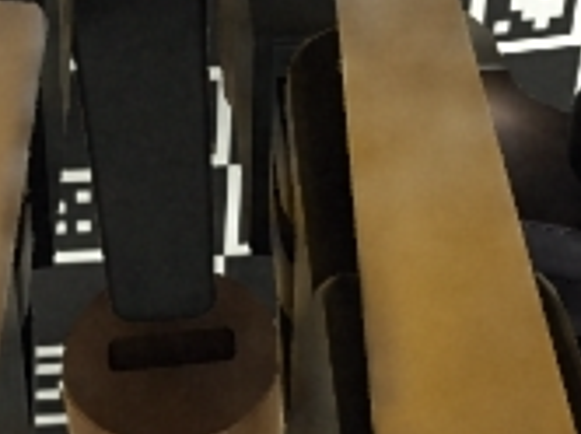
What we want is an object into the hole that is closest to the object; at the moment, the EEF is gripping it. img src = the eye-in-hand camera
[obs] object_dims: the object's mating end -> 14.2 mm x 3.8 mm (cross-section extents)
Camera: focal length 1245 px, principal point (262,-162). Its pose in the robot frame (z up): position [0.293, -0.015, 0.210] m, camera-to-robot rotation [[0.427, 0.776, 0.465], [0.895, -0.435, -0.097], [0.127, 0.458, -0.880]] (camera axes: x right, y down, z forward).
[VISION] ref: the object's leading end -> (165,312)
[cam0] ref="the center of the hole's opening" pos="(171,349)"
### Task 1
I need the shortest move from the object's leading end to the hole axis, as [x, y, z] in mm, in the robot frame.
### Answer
[0.2, 0.4, 2.7]
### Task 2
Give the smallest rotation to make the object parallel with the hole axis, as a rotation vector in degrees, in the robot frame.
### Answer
[0, 1, -1]
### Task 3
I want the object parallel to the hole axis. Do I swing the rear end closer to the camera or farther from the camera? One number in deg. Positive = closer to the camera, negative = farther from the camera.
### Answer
0.6
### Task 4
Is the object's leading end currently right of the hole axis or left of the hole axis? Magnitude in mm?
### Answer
0.4 mm left
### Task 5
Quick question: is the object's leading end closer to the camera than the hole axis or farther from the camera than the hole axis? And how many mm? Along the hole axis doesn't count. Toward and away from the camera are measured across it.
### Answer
2.7 mm farther
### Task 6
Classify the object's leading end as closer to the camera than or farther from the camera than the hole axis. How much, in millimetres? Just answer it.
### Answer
2.7 mm farther
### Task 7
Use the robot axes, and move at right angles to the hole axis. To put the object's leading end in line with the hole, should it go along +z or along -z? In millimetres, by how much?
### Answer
2.7 mm +z
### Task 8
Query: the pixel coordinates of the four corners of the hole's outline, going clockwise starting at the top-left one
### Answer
(107,338), (233,326), (237,360), (107,373)
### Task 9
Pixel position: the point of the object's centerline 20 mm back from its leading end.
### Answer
(155,186)
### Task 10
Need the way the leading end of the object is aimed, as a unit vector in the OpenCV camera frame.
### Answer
[0.02, 0.89, 0.46]
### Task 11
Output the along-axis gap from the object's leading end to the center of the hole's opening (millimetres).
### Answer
3.1
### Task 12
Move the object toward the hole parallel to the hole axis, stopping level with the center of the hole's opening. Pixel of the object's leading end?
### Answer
(166,331)
